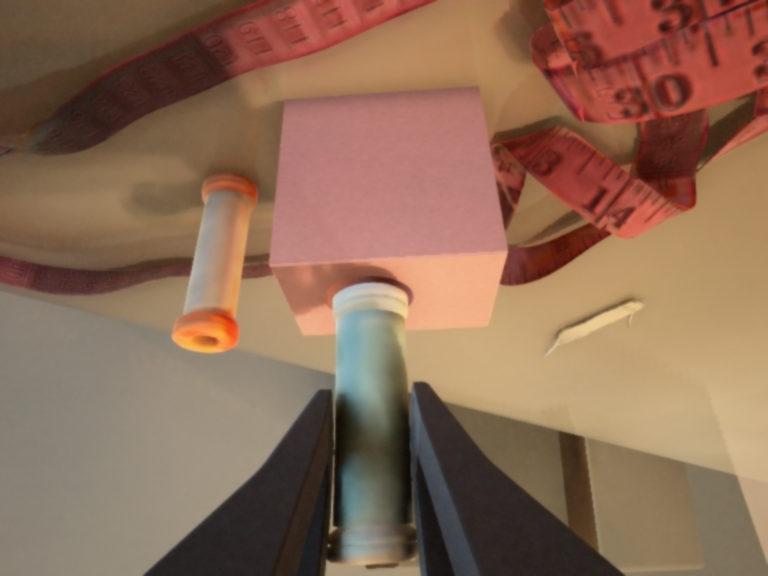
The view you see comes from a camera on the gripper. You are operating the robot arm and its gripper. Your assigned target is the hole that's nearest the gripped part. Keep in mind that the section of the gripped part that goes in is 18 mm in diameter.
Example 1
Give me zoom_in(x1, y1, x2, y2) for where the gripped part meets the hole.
zoom_in(210, 136, 650, 576)
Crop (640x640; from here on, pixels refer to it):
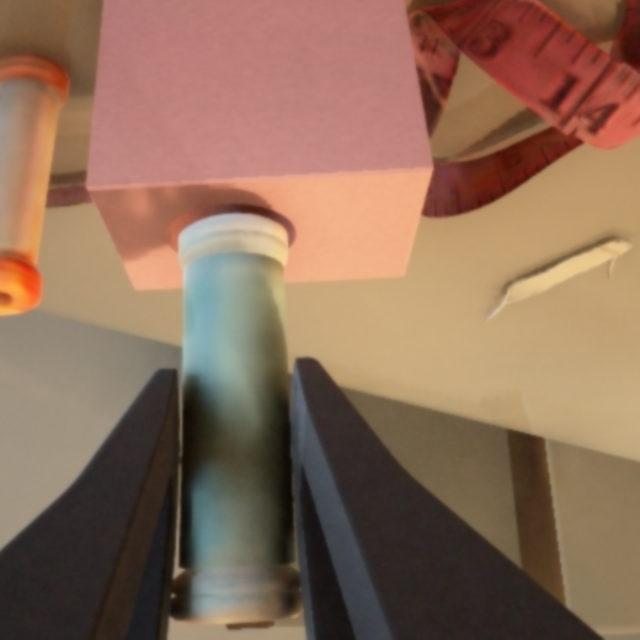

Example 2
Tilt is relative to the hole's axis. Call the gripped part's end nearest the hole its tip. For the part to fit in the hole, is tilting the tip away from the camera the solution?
Yes

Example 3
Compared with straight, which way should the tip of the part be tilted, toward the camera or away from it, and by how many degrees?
Away from the camera, 5°

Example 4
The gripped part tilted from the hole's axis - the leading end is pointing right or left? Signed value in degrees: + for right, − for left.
0

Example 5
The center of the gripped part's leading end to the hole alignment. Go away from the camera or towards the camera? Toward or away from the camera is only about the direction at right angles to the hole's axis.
Away

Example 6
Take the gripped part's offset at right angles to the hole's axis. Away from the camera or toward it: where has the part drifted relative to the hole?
Toward it

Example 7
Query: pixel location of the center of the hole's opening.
[231, 237]

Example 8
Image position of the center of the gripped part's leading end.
[232, 233]

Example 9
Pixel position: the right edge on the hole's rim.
[296, 235]

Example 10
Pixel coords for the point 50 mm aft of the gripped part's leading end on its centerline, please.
[237, 563]

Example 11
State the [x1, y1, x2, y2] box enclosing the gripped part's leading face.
[178, 210, 287, 253]

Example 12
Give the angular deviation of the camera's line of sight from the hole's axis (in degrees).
62°

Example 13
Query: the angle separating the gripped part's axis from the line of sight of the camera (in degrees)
66°

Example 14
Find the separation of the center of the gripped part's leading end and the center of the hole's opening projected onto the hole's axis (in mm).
4.1 mm

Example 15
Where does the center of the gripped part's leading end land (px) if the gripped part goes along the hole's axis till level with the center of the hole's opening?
[232, 211]

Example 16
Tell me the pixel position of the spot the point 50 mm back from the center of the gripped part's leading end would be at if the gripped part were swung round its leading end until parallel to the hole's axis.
[238, 562]

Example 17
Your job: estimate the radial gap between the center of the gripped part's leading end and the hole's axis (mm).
9.0 mm
